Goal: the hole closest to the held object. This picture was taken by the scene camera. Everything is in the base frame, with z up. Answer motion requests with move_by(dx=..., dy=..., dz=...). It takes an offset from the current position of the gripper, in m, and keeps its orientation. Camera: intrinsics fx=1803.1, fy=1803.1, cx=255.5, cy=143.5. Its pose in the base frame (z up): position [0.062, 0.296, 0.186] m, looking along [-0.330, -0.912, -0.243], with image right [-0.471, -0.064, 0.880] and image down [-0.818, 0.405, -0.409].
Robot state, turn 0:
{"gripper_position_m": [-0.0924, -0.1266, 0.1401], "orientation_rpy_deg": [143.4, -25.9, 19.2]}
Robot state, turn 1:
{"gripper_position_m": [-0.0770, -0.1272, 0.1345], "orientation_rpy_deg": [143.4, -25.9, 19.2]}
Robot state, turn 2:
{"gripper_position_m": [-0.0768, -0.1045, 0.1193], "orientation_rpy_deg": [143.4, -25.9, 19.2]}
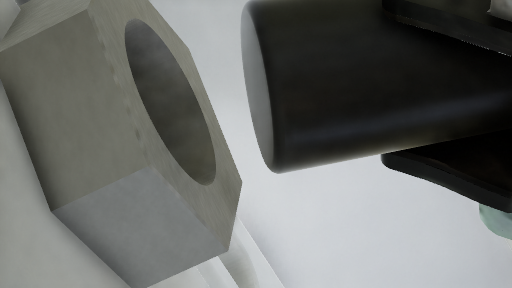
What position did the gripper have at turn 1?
[-0.0770, -0.1272, 0.1345]
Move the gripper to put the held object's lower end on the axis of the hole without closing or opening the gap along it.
move_by(dx=0.0041, dy=-0.0059, dz=0.0000)
